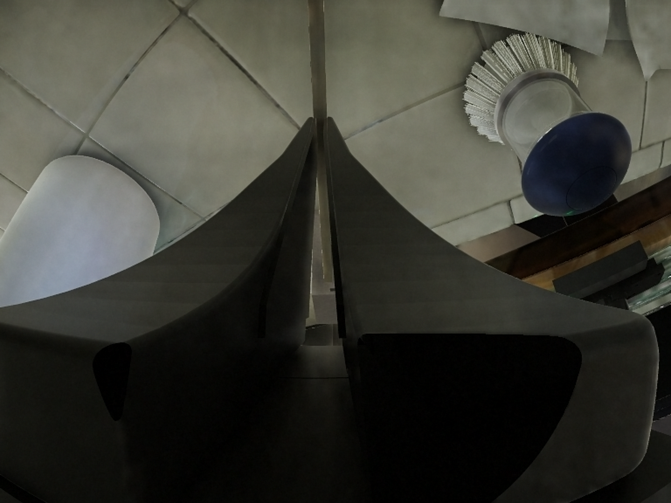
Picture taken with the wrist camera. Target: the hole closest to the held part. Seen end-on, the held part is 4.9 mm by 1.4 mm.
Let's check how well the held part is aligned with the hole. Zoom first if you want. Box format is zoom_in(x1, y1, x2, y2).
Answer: zoom_in(290, 220, 390, 320)
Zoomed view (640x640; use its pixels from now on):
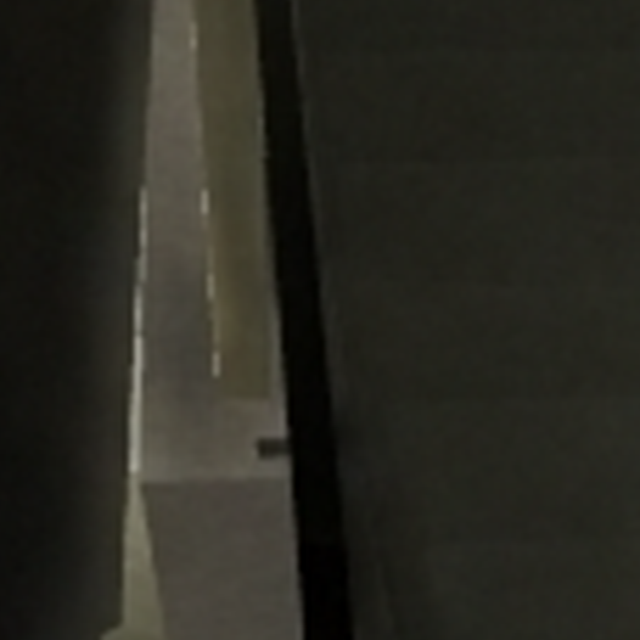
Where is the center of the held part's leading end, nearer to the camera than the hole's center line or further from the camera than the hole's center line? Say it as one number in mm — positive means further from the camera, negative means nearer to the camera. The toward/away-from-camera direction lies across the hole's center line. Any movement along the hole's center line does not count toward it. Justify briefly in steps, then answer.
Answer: Leading end at (244, 394), hole at (285, 447)
Gap along the axis ≈ 7.1 mm
Pushed straight in, it lands at (246, 429)
Its miss has a component of 20.1 px further from the camera
Scale that way ≈ 9.29 px/mm
Offset = 20.1 / 9.29 = 2.2 mm
Answer: 2.2
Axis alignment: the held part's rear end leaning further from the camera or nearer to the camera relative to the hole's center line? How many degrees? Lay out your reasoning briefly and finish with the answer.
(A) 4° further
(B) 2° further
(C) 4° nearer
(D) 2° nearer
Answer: If it were straight, the held part would be seen about 29° from end-on
It's seen about 33° from end-on
Its rear end leans 33 - 29 = 4° further from the camera, so its leading end points nearer to the camera
Answer: A
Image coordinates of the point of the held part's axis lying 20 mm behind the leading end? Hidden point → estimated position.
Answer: (237, 264)
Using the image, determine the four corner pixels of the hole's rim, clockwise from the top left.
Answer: (255, 439), (313, 437), (314, 456), (256, 457)
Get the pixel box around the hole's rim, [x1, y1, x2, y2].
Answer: [255, 437, 314, 457]
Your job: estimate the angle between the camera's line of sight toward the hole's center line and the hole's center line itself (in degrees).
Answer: 27
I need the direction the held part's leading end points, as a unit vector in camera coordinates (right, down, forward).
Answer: [0.01, 0.62, 0.78]
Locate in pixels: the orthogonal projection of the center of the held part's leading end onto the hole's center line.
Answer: (284, 412)
